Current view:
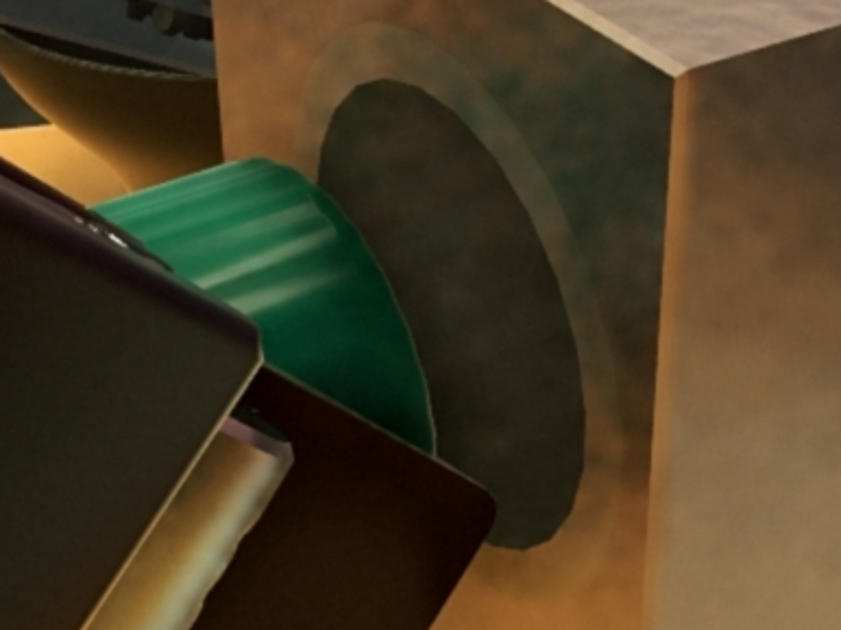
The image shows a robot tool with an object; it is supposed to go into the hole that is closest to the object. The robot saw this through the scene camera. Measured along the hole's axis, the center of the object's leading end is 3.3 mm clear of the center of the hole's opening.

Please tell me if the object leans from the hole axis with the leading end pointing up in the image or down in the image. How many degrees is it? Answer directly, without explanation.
Up, 0.7 deg
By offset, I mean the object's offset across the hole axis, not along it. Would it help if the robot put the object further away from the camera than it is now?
No
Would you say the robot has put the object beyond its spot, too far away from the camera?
Yes
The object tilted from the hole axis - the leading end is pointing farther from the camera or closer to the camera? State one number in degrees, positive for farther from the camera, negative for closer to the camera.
0.4
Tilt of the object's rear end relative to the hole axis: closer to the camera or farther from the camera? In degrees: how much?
Closer, 0.4 deg
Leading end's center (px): (328, 357)
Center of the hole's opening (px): (439, 318)
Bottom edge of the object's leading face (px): (403, 556)
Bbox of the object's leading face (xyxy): [225, 151, 446, 556]
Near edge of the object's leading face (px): (417, 325)
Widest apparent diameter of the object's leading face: 426 px
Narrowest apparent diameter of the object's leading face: 173 px
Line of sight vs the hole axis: 63.9 deg
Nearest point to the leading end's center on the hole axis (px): (401, 332)
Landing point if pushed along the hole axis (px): (364, 344)
